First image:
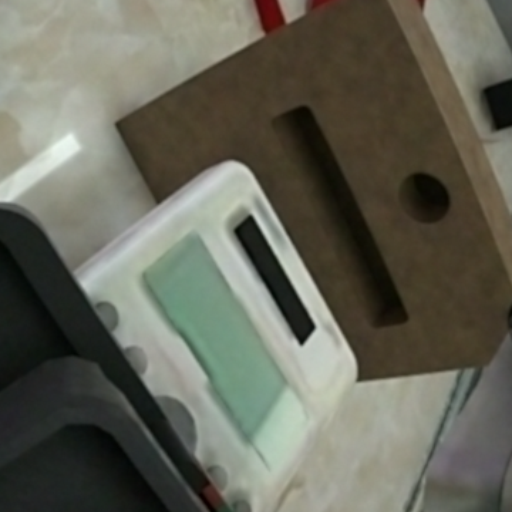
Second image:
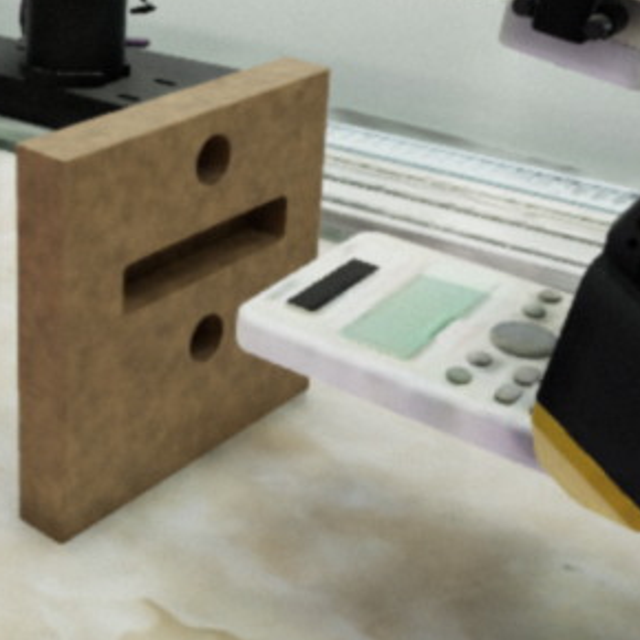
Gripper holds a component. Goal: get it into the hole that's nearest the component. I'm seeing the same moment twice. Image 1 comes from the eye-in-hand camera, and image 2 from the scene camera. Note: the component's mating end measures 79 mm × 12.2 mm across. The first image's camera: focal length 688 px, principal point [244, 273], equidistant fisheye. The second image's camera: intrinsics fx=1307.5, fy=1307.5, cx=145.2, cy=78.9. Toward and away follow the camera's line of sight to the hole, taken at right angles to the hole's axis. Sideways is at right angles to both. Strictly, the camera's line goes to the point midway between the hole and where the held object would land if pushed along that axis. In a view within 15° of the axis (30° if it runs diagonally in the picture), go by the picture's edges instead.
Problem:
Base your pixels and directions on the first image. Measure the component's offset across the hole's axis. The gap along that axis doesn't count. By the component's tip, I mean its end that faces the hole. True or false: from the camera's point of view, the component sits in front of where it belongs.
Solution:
True

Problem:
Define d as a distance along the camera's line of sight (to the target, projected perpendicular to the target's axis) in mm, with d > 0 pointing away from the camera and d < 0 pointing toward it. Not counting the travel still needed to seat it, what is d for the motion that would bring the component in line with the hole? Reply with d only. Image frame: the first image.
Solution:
2.2

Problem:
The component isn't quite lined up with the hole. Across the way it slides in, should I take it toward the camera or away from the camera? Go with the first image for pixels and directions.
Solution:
away

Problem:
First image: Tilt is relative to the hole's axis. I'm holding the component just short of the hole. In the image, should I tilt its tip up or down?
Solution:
Down
